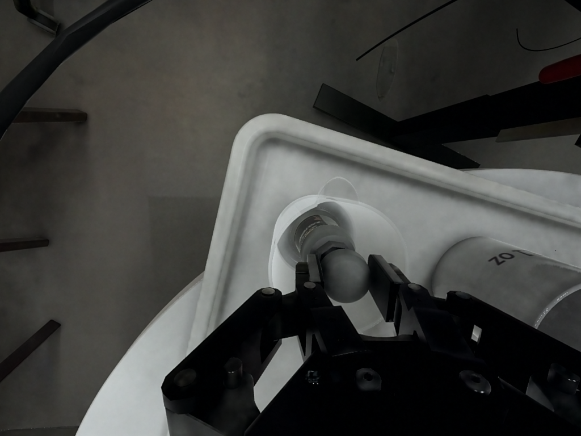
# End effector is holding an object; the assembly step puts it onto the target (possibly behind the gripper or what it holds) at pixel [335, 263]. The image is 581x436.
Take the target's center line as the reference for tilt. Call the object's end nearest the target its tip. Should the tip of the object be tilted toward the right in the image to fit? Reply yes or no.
no

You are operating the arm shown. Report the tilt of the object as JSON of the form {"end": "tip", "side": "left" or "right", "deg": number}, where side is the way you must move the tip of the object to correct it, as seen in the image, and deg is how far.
{"end": "tip", "side": "left", "deg": 5}

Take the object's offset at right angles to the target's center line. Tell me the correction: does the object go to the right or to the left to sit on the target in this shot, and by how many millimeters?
To the left, 3.3 millimeters

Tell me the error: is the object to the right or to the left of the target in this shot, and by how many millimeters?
To the right, 3.3 millimeters

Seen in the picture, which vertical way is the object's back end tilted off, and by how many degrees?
Up, 7°

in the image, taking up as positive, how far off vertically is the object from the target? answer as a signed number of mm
-5.1 mm
